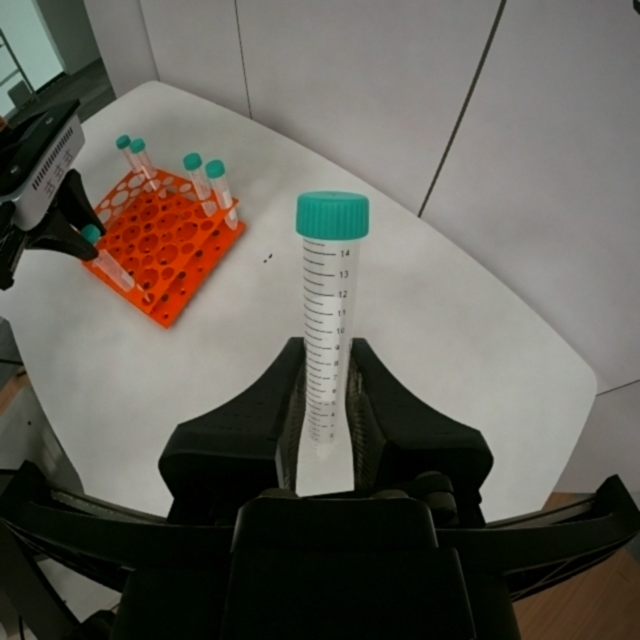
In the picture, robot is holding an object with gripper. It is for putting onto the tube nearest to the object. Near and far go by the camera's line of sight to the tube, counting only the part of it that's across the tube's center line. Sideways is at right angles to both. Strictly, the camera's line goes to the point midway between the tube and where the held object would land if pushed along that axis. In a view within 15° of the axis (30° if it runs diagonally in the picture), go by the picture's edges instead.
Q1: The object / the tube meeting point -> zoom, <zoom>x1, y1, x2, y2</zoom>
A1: <zoom>60, 220, 160, 320</zoom>
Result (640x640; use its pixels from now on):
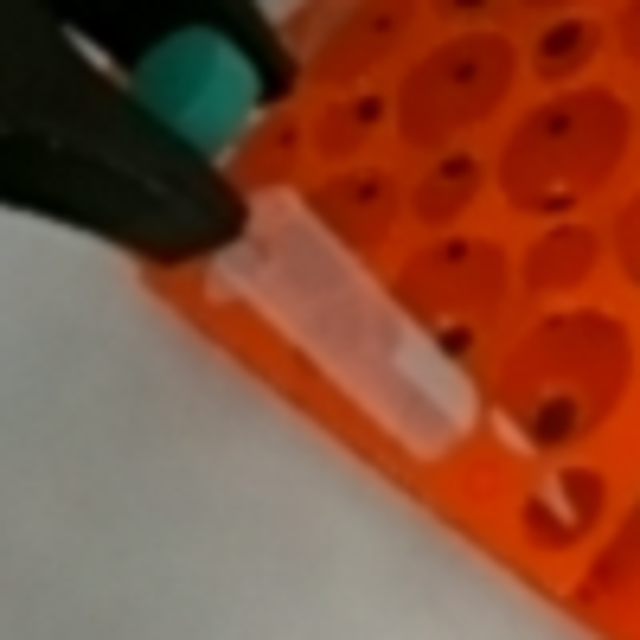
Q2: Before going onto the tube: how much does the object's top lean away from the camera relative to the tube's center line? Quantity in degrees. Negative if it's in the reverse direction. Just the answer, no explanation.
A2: 1.2
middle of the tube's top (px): [255, 231]
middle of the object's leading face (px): [205, 119]
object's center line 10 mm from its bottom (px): [169, 81]
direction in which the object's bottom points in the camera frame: [0.02, 0.37, 0.93]
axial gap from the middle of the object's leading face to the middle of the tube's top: 21 mm
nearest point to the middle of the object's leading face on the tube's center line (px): [183, 157]
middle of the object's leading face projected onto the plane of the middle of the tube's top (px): [275, 194]
